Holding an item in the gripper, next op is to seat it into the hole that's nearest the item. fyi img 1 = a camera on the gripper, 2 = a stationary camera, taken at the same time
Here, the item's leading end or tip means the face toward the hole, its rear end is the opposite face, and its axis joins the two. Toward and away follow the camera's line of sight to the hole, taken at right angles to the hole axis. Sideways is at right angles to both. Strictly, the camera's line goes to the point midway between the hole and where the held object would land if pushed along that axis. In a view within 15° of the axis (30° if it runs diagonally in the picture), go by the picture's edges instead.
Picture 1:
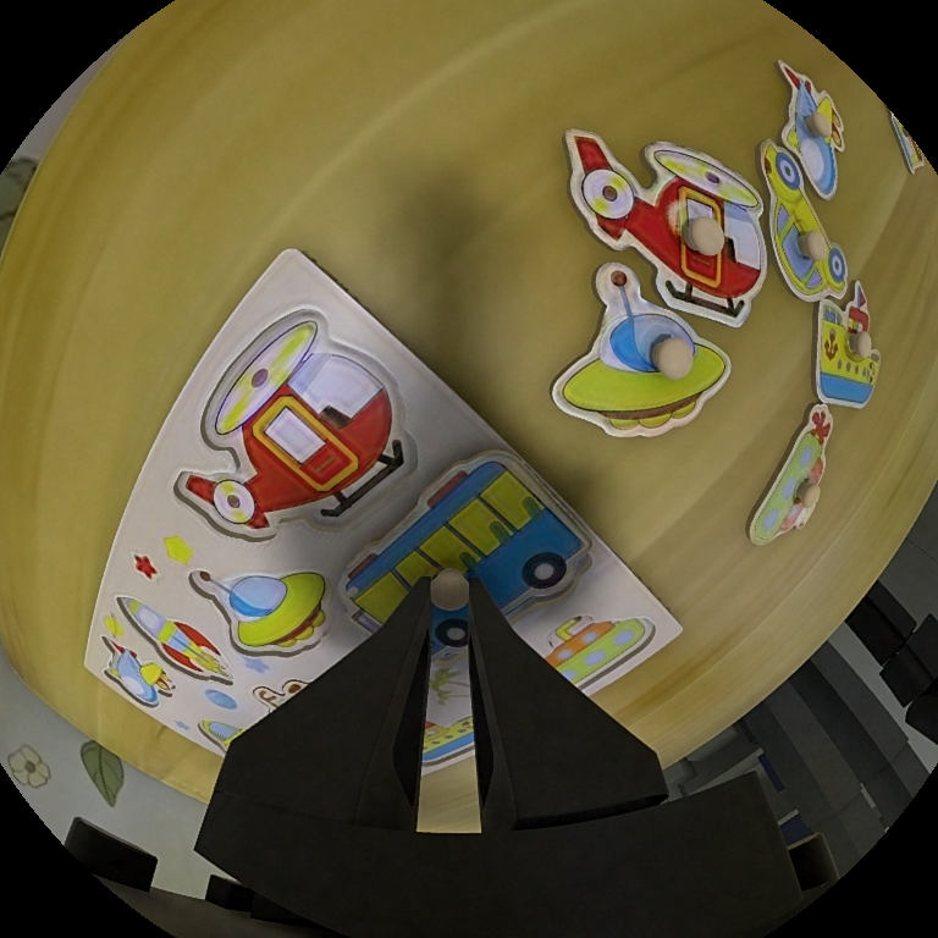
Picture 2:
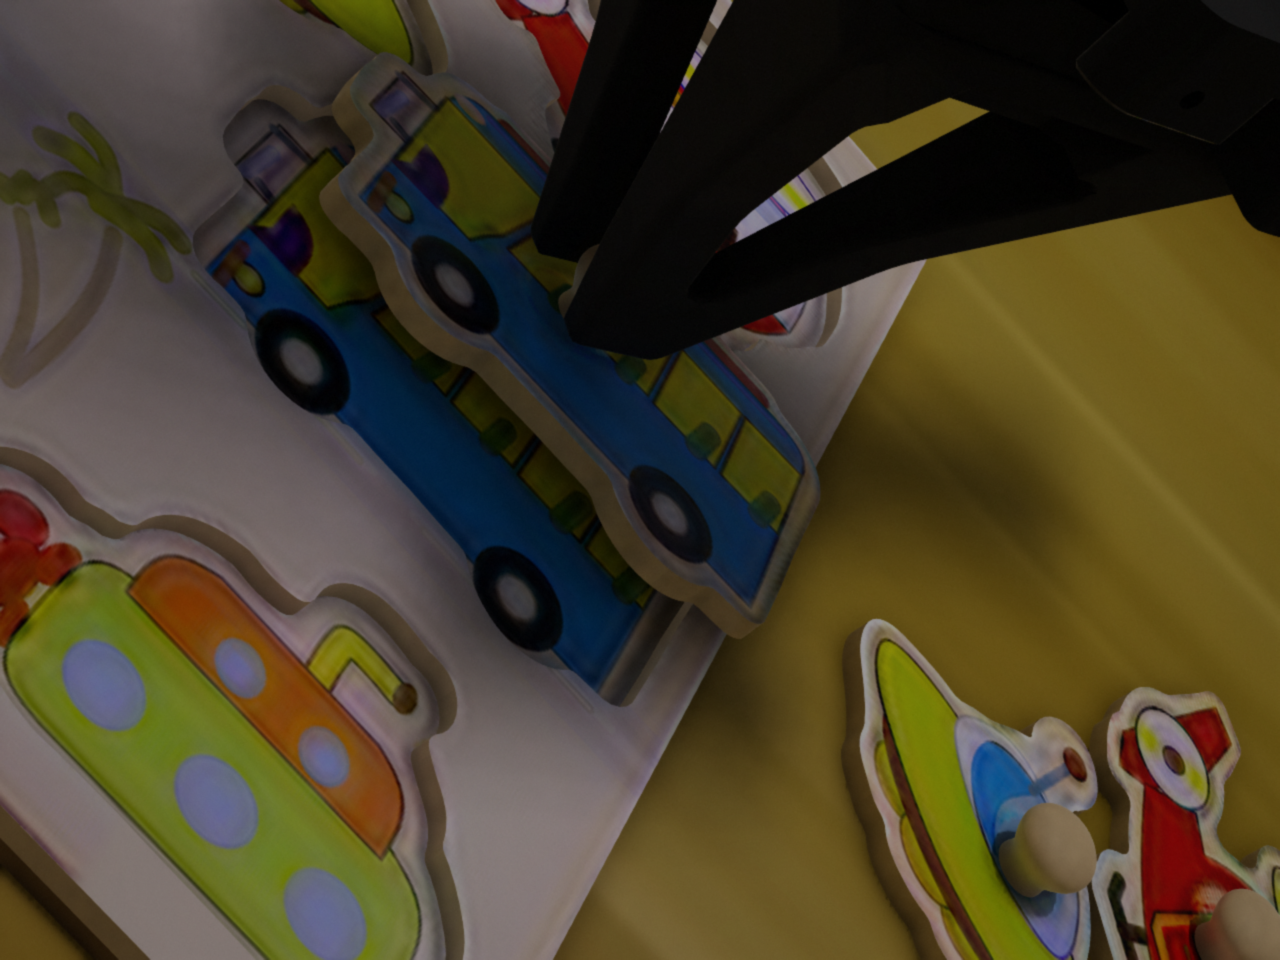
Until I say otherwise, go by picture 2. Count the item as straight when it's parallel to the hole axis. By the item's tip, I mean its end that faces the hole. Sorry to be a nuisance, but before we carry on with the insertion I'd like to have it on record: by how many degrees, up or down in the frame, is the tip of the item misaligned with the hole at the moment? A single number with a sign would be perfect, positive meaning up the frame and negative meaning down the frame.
-2°
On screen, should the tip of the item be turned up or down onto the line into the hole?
up
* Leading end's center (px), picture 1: (452, 576)
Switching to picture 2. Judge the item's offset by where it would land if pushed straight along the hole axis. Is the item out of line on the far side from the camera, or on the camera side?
On the far side from the camera, 15.4 mm.
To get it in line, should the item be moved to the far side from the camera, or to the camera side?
To the camera side, 15.4 mm.
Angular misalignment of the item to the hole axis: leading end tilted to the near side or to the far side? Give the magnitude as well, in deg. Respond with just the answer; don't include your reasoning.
Near side, 6°
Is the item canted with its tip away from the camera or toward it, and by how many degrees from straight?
Tip toward the camera, 6°
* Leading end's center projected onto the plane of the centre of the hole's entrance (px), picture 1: (451, 567)
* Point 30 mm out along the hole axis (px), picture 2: (628, 242)
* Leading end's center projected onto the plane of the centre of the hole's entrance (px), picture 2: (535, 353)
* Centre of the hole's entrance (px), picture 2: (458, 375)
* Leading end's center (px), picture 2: (558, 336)
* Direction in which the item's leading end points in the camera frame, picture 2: [-0.69, 0.55, 0.47]
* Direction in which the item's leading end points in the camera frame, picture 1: [-0.01, -0.33, 0.94]
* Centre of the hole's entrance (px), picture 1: (469, 600)
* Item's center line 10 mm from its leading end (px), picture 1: (451, 595)
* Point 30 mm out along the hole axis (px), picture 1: (481, 669)
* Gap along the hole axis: 4.2 mm
